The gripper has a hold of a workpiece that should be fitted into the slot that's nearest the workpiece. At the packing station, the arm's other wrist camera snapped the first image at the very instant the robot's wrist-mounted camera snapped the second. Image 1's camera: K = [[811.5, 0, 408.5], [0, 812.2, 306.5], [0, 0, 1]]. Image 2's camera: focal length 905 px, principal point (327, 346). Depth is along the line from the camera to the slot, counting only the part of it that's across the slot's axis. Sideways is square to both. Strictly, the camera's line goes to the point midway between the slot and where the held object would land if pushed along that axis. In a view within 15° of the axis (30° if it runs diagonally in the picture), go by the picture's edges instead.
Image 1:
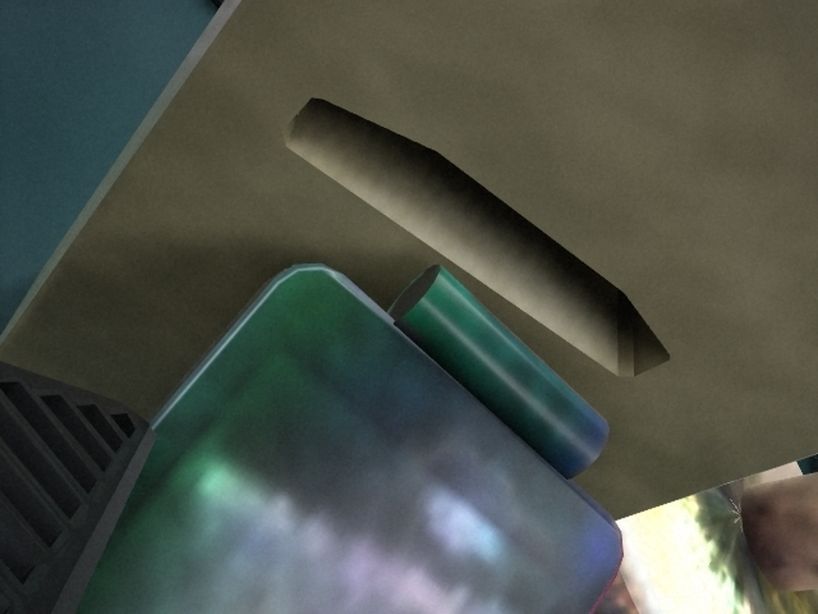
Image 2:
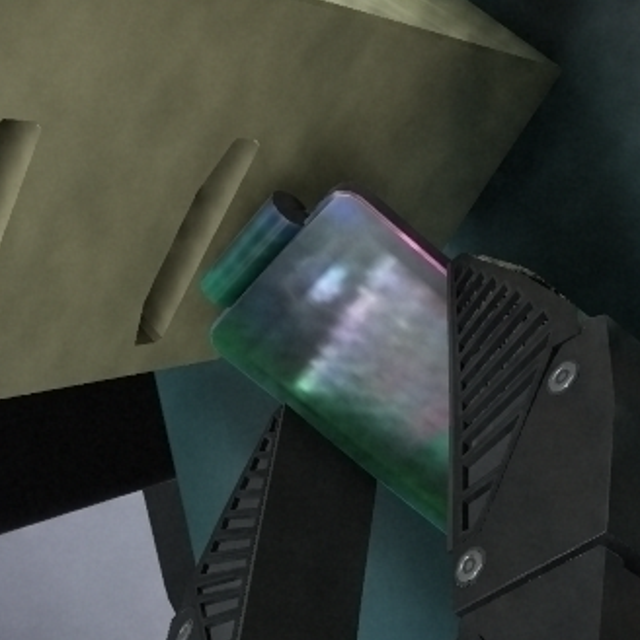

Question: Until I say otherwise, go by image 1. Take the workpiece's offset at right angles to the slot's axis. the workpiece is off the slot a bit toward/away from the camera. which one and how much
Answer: away, 7.9 mm

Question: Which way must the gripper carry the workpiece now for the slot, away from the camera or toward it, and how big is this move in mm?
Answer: Toward the camera, 7.9 mm.

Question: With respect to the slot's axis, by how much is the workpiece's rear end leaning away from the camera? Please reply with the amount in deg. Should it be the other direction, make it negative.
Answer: 19

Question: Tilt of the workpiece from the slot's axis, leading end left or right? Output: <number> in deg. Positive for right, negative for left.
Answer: 29

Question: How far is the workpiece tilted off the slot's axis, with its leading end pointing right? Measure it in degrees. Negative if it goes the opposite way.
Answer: 29

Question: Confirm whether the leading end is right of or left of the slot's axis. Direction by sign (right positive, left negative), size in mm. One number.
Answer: 3.1

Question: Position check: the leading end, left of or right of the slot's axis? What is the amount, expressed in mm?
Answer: right, 3.1 mm

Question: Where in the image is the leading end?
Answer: (520, 343)

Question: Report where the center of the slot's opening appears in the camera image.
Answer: (501, 251)

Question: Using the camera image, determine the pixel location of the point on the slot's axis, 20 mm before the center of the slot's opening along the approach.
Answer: (482, 406)

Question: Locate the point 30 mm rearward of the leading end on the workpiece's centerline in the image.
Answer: (350, 574)

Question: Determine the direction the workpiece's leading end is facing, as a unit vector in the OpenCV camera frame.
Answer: [0.60, -0.76, 0.26]

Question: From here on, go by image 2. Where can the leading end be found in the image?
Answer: (236, 236)

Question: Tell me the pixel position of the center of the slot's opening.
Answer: (188, 248)

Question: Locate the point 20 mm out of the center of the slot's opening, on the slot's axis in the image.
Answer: (248, 313)

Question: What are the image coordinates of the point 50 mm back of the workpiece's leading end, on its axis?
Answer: (425, 393)

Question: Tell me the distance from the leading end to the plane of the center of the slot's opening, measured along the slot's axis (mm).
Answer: 6.0 mm

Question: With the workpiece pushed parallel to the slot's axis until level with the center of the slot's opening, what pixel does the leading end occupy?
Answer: (218, 218)

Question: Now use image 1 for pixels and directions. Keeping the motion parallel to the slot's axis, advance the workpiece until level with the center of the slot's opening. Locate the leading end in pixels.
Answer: (524, 302)

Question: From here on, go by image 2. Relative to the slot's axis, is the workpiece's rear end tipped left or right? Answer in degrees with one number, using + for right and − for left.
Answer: 7

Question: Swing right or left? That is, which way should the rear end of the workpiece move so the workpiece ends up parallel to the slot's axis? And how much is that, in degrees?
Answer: left, 7 degrees
